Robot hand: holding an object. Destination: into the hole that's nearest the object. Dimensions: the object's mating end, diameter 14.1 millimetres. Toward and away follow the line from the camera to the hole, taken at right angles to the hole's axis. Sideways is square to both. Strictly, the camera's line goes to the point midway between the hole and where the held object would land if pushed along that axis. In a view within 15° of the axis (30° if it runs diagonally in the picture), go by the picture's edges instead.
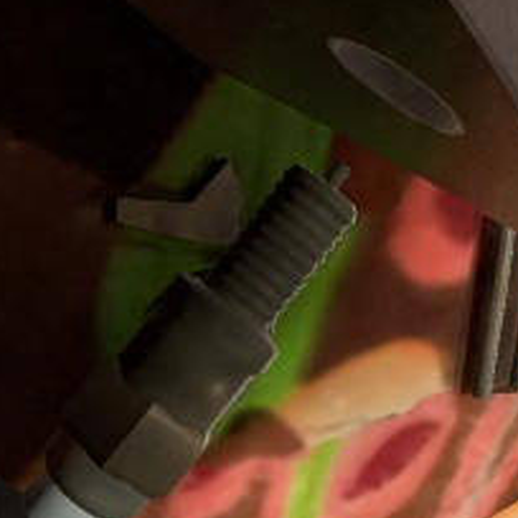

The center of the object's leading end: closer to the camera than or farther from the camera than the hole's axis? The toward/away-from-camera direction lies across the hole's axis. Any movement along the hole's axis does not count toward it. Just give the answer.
Farther

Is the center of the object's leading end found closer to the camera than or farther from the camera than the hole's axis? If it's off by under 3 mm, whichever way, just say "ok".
Farther

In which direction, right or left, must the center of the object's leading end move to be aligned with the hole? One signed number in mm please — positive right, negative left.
0

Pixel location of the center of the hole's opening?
(396, 87)

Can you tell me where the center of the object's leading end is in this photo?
(343, 164)

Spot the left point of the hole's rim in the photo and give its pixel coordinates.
(334, 45)

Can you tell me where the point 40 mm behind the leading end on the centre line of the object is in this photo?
(119, 449)

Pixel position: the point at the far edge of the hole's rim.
(388, 99)

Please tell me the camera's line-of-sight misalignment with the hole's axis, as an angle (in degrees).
77°

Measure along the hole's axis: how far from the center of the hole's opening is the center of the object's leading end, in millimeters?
9 mm

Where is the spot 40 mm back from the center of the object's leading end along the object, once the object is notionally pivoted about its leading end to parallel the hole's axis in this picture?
(134, 461)

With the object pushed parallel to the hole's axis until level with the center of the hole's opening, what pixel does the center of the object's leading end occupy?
(390, 93)
